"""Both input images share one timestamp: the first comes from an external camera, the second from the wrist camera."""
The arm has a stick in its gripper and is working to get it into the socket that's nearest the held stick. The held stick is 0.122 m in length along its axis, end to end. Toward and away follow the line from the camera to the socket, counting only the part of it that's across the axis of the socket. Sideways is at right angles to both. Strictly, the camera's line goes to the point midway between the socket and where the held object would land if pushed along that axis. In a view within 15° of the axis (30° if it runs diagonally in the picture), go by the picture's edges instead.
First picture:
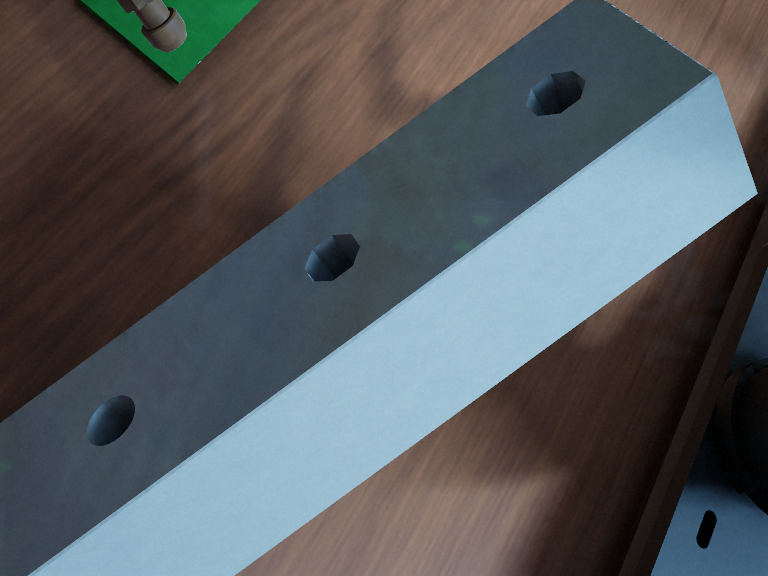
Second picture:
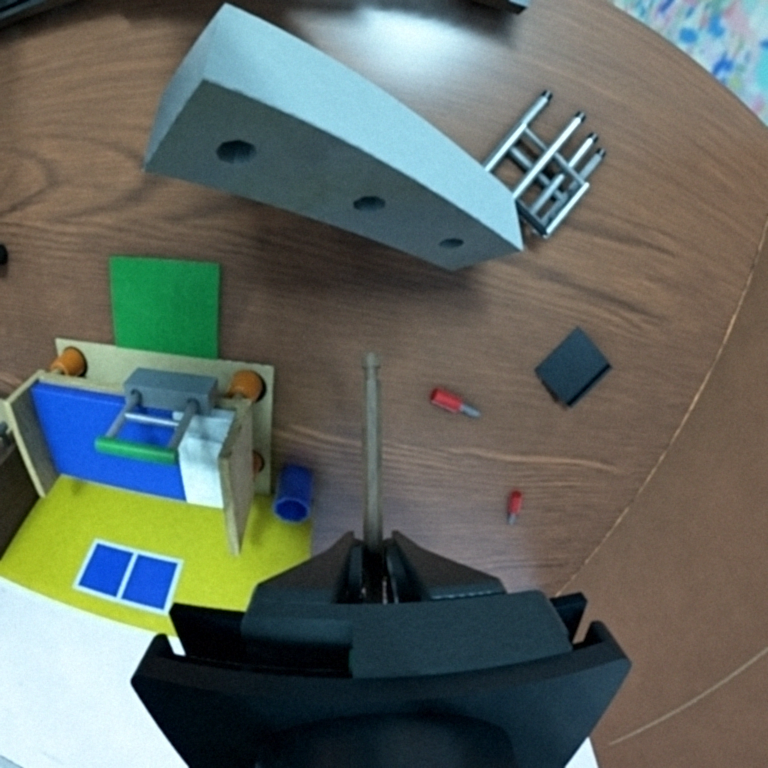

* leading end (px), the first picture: (175, 43)
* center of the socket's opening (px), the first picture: (331, 257)
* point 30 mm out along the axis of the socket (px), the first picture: (266, 174)
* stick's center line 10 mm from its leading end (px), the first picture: (145, 3)
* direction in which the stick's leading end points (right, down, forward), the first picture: [0.44, 0.63, 0.63]
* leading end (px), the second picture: (371, 352)
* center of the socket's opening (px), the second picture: (369, 204)
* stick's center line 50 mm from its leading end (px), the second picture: (372, 478)
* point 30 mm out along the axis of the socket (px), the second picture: (373, 266)
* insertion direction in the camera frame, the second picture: [-0.06, -1.00, 0.06]
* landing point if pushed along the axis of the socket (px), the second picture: (362, 204)
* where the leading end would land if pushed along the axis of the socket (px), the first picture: (334, 247)
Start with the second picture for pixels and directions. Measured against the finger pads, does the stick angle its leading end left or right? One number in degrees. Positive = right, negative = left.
-0.1
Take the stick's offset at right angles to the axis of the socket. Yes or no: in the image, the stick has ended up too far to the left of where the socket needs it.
Yes
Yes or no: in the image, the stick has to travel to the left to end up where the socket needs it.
No
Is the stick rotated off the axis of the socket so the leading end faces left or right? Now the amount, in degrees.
right, 3.1°
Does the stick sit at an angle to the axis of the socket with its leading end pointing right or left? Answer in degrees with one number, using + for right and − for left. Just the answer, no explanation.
3.1
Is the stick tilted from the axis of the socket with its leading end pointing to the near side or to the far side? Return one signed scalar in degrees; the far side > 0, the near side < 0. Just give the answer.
-0.7
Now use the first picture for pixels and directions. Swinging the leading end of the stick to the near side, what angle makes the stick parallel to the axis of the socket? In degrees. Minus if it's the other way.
-2.7
